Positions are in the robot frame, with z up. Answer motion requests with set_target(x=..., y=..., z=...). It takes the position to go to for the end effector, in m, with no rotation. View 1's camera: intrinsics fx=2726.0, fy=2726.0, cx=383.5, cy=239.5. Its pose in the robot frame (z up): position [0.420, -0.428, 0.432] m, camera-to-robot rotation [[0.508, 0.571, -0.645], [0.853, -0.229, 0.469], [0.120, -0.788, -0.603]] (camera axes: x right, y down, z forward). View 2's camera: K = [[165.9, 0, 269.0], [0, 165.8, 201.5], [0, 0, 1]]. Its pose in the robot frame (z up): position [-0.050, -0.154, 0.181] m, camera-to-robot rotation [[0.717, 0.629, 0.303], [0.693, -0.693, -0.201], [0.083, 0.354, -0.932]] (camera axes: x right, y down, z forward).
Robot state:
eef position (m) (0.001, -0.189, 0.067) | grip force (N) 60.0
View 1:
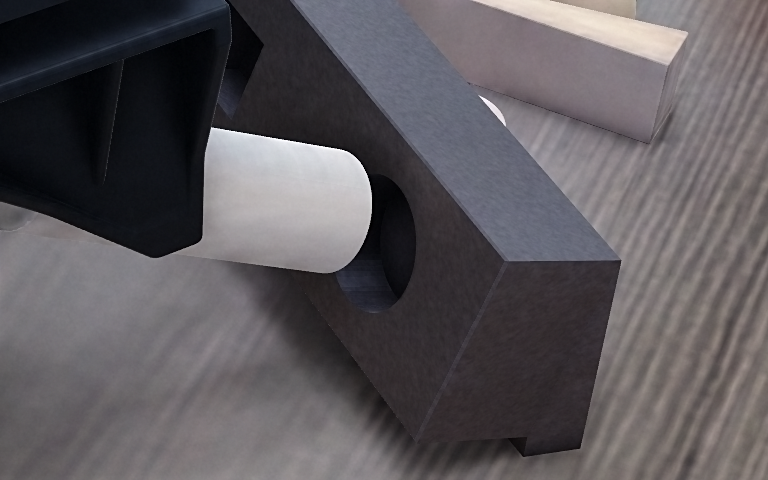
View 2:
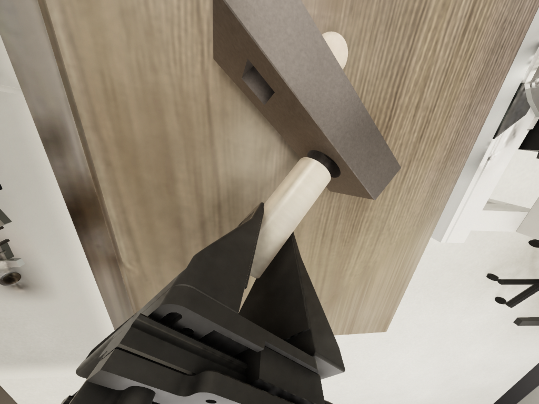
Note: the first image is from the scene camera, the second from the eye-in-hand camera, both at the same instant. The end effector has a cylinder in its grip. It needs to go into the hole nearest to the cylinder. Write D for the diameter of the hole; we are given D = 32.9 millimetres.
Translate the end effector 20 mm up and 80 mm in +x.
set_target(x=0.081, y=-0.189, z=0.087)
